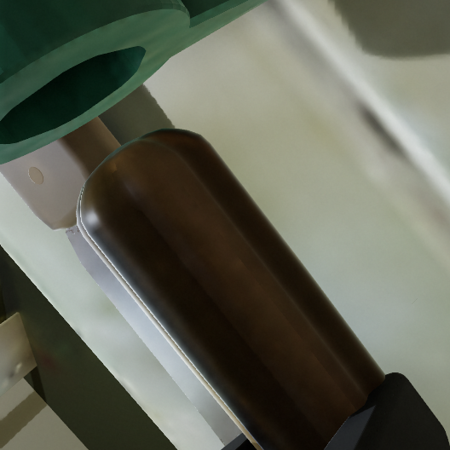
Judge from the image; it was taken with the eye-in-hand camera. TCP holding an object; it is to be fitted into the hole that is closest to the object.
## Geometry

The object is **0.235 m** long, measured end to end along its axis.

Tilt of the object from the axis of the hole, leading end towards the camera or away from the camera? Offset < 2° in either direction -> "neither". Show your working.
If it were straight, the object would be seen about 83° from end-on
It's seen about 86° from end-on
Its back end leans 86 - 83 = 3° away from the camera, so its leading end points towards the camera
Final answer: towards
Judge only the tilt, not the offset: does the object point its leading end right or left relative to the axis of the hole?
left
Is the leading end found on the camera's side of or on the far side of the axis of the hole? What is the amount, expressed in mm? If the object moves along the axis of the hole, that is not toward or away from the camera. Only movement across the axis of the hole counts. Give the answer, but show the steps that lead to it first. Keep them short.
Leading end at [114, 151], hole at [74, 96]
Gap along the axis ≈ 10.5 mm
Pushed straight in, it lands at [70, 89]
Its miss has a component of 8.6 px towards the camera
Scale that way ≈ 1.9 px/mm
Offset = 8.6 / 1.9 = 4.5 mm
Final answer: 4.5 mm to the camera's side
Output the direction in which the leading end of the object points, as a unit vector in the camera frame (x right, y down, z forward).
[-0.60, -0.77, -0.19]
